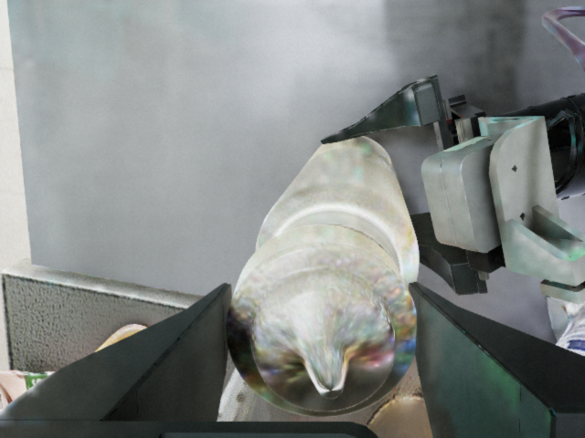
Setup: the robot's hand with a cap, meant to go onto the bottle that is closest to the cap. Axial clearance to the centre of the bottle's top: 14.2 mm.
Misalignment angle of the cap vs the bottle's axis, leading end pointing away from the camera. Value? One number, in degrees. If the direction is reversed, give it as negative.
4

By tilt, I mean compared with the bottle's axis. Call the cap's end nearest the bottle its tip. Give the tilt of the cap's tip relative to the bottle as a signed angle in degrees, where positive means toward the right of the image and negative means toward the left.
-7°

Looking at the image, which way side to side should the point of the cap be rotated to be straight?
Right

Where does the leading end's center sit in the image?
(319,305)

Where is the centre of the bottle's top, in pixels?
(329,288)

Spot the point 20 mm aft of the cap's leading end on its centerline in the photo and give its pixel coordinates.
(321,335)

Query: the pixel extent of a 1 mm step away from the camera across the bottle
2.4

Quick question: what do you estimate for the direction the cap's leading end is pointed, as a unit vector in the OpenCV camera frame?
[0.03, -0.25, 0.97]

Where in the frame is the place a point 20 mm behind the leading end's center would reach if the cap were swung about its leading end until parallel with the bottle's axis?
(313,337)

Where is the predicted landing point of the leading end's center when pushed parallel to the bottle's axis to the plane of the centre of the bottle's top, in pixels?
(323,287)

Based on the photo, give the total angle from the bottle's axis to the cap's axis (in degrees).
8
